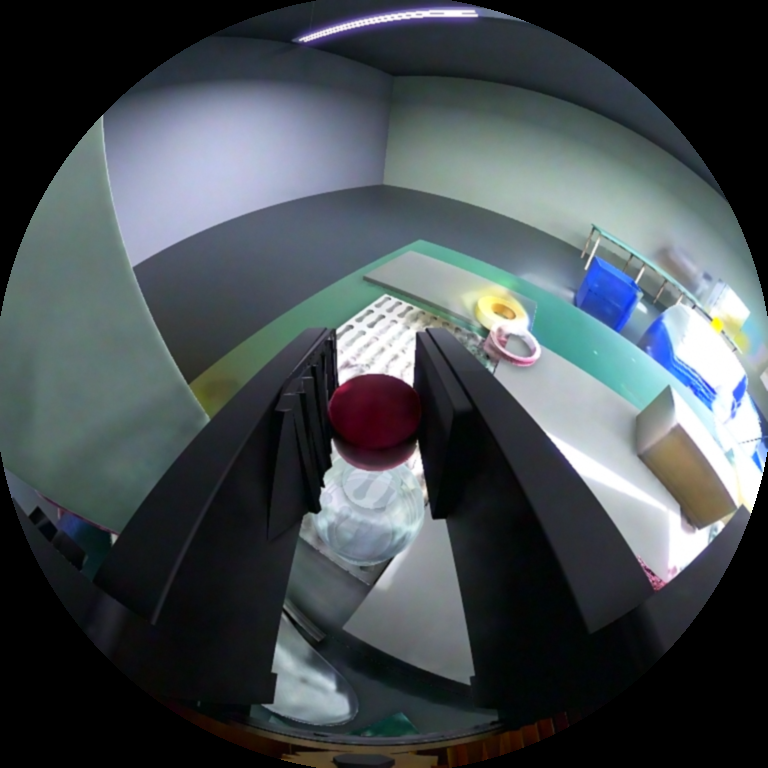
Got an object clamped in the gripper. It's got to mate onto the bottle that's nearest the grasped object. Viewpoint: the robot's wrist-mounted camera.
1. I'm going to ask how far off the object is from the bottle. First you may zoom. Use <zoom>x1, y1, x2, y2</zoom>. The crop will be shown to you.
<zoom>240, 390, 420, 570</zoom>
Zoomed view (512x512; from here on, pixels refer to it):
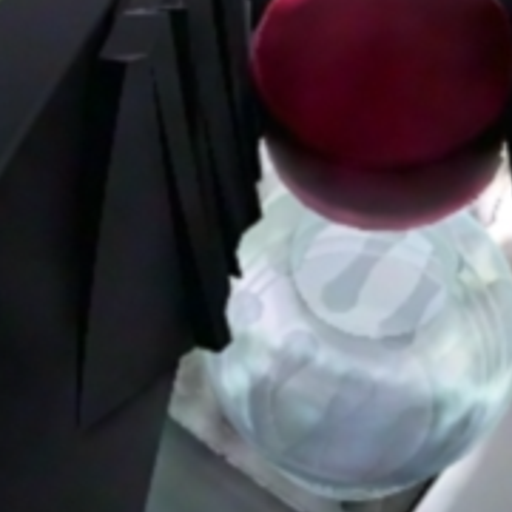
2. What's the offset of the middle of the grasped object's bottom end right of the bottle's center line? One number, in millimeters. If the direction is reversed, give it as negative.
-0.8
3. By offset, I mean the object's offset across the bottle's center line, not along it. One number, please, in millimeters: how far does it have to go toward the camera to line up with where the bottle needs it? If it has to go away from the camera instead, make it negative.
+5.5 mm
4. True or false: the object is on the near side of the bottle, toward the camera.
False
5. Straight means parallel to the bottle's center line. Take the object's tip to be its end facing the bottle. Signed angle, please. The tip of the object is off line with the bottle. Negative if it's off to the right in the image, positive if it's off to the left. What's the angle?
-4°
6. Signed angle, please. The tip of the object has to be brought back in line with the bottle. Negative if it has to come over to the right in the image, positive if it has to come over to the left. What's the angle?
4°
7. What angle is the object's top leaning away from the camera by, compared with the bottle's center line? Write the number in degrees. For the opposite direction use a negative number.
1
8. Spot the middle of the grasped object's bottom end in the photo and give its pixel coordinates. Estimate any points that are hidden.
(384, 125)
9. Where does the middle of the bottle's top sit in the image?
(374, 257)
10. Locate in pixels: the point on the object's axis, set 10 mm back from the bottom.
(384, 70)
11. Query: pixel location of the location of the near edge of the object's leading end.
(370, 235)
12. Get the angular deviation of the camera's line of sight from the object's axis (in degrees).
31 degrees
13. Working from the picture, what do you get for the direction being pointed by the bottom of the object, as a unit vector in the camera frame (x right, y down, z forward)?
[-0.02, 0.67, 0.74]
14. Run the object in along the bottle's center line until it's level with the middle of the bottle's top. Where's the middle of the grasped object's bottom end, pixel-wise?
(373, 219)
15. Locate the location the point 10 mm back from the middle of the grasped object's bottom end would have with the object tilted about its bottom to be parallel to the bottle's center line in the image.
(391, 73)
